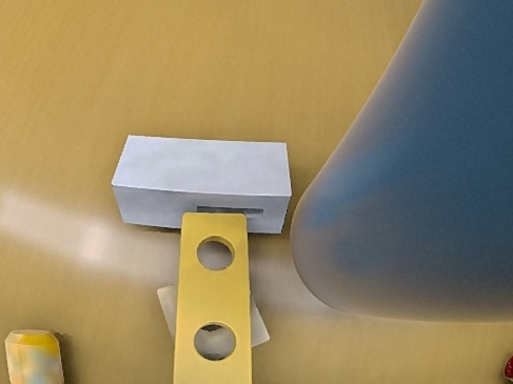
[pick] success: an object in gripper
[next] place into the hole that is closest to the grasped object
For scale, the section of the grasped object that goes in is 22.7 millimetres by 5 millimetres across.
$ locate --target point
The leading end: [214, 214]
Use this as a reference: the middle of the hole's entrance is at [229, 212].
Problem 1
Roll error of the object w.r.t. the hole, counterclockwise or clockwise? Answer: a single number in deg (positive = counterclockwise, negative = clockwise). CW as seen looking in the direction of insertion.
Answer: -7

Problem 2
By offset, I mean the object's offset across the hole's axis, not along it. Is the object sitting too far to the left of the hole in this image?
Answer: Yes

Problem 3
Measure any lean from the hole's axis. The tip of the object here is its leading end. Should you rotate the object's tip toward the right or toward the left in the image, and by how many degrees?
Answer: Toward the right, 4°

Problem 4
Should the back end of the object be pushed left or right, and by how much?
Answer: Left, 4°

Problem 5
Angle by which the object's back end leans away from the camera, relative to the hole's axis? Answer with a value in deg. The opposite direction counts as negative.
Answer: 9

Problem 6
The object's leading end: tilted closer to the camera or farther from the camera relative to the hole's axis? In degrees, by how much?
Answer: Closer, 9°

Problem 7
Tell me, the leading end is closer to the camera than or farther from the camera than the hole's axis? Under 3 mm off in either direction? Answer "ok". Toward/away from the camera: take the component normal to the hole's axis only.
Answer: ok
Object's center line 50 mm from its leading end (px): [212, 355]
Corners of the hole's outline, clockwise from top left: [196, 205], [263, 208], [261, 218], [197, 215]
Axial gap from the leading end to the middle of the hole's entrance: 1.5 mm
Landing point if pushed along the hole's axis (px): [215, 211]
